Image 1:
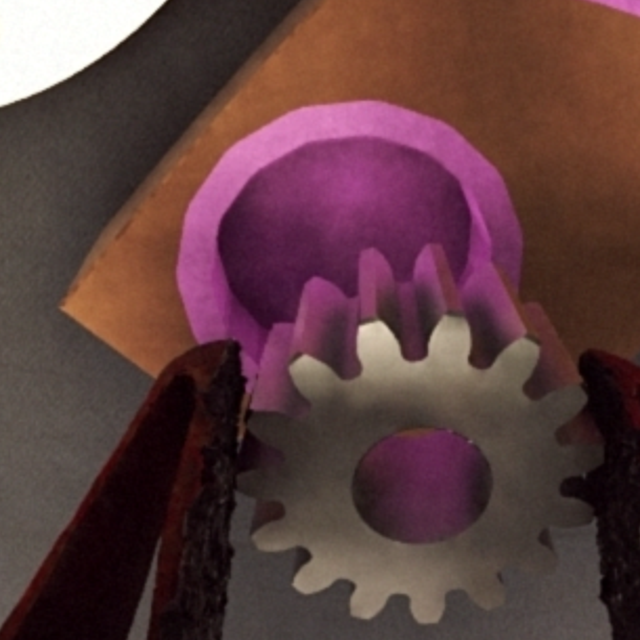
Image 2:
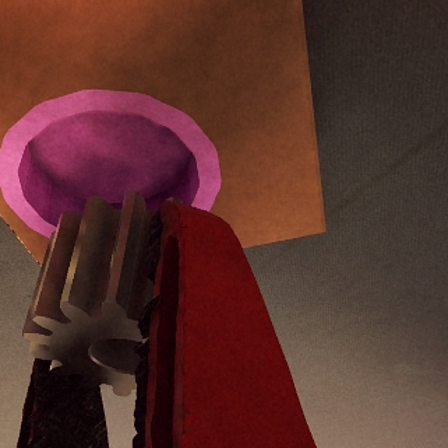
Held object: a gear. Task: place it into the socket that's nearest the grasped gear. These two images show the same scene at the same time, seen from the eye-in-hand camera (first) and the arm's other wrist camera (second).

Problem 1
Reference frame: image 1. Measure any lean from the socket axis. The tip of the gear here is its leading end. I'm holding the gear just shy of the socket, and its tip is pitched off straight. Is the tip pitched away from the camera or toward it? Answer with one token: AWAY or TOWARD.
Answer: AWAY

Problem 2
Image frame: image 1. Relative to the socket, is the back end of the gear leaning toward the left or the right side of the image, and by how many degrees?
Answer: Toward the left side, 4 degrees

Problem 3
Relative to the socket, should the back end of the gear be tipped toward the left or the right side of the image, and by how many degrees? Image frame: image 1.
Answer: Toward the right side, 4 degrees

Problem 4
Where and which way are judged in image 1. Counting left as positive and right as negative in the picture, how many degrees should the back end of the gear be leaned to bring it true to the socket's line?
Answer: -4°

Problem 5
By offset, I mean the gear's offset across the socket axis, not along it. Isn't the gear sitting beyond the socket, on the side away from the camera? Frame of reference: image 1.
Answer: Yes

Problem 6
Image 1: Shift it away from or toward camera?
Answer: Toward

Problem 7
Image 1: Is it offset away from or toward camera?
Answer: Away

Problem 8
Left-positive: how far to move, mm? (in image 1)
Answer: 4.5 mm

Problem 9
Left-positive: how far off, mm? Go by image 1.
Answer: -4.5 mm

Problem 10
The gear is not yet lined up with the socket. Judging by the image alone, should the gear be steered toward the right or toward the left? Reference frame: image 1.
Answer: Toward the left
